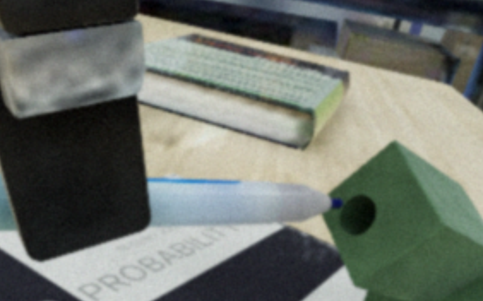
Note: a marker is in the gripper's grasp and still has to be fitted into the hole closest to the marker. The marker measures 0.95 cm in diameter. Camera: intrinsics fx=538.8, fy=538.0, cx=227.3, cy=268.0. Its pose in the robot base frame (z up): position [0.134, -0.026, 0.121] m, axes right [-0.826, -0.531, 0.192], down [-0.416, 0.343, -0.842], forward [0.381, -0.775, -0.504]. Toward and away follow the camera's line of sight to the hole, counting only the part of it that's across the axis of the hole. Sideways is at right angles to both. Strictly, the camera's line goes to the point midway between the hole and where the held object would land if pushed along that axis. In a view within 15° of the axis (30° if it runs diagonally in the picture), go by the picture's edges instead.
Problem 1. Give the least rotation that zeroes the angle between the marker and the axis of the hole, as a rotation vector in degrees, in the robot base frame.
[16, -8, 2]

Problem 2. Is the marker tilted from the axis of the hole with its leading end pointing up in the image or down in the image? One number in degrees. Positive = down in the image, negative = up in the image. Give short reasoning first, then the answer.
Leading end at [341, 203]
50 mm back along its center line: [153, 203]
If it were straight, that would be at [184, 130]
The difference has a component of 80.2 px down in the image
At about 5.34 px/mm, that's 80.2 / 5.34 = 15.0 mm
Its back end leans asin(15.0 / 50) = 17° that way, so its leading end points up in the image
Answer: -17

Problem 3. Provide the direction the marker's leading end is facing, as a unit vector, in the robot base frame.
[-0.47, -0.88, -0.05]

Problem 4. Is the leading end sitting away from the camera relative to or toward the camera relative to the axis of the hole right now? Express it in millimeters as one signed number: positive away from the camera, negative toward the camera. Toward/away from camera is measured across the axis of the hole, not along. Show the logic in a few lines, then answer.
Leading end at [341, 203], hole at [357, 215]
Gap along the axis ≈ 11.2 mm
Pushed straight in, it lands at [365, 214]
Its miss has a component of 7.5 px toward the camera
Scale that way ≈ 3.16 px/mm
Offset = 7.5 / 3.16 = 2.4 mm
Answer: -2.4

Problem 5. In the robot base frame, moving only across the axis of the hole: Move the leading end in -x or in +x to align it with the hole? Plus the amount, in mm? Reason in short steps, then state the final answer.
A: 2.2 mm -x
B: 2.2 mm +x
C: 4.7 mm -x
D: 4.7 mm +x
Move down in the image ≈ 1.0 mm, along [0.04, 0.38, -0.93]
Move away from the camera ≈ 2.4 mm, along [0.91, -0.39, -0.12]
x: 1.0 × 0.04 + 2.4 × 0.91 = 2.2 mm
Answer: B

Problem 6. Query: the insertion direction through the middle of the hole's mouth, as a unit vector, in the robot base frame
[-0.40, -0.84, -0.36]

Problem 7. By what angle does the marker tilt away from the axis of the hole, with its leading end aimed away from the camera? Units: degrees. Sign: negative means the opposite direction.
-5

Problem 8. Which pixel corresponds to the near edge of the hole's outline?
[373, 222]

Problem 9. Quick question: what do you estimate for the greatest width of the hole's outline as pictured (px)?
42 px

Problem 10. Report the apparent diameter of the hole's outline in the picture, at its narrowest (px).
34 px

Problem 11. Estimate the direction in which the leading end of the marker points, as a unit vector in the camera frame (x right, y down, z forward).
[0.84, -0.06, 0.54]
